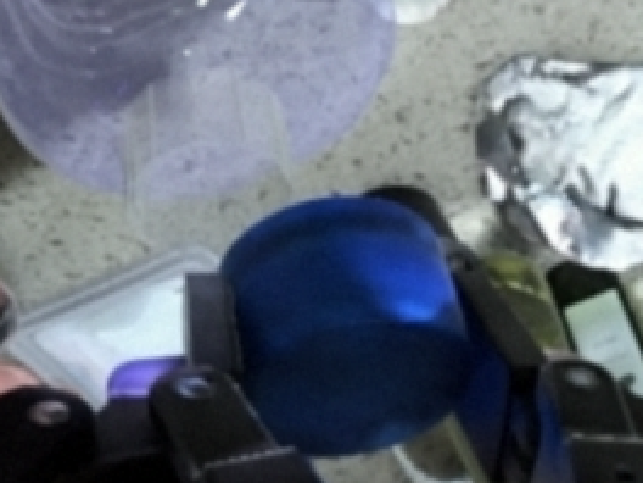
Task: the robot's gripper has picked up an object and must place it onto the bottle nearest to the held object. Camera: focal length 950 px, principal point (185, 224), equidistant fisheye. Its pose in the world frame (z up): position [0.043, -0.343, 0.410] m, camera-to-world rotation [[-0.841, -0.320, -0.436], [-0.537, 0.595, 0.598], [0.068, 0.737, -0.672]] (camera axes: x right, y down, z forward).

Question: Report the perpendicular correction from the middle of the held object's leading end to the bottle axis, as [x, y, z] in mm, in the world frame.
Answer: [10.4, 18.4, 0.0]
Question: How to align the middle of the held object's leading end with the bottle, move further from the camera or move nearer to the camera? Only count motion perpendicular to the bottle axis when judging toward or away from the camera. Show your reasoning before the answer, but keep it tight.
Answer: Leading end at (328, 273), bottle at (211, 203)
Gap along the axis ≈ 28.1 mm
Pushed straight on, it lands at (305, 165)
Its miss has a component of 22.6 px nearer to the camera
Scale that way ≈ 3.44 px/mm
Offset = 22.6 / 3.44 = 6.6 mm
Answer: further
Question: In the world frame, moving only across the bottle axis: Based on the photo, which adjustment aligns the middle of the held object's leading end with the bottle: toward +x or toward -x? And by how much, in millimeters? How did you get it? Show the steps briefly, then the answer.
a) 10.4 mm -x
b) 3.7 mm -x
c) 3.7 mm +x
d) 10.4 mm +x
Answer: Move to the right ≈ -20.1 mm, along [-0.74, -0.68, 0.00]
Move further from the camera ≈ 6.6 mm, along [-0.68, 0.74, 0.00]
x: -20.1 × -0.74 + 6.6 × -0.68 = 10.4 mm
Answer: d
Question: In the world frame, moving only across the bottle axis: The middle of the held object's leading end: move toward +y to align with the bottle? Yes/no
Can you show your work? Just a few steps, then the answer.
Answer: Move to the right ≈ -20.1 mm, along [-0.74, -0.68, 0.00]
Move further from the camera ≈ 6.6 mm, along [-0.68, 0.74, 0.00]
y: -20.1 × -0.68 + 6.6 × 0.74 = 18.6 mm
Answer: yes
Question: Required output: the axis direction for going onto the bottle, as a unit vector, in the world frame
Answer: [0.00, 0.00, -1.00]
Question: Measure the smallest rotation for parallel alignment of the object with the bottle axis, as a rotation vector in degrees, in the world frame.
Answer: [0, -1, 0]
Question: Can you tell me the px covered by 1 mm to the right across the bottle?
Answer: 4.9
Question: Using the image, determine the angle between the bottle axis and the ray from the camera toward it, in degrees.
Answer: 47
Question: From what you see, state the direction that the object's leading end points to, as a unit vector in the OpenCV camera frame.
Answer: [-0.05, -0.73, 0.68]
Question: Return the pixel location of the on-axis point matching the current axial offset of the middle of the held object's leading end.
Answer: (224, 313)
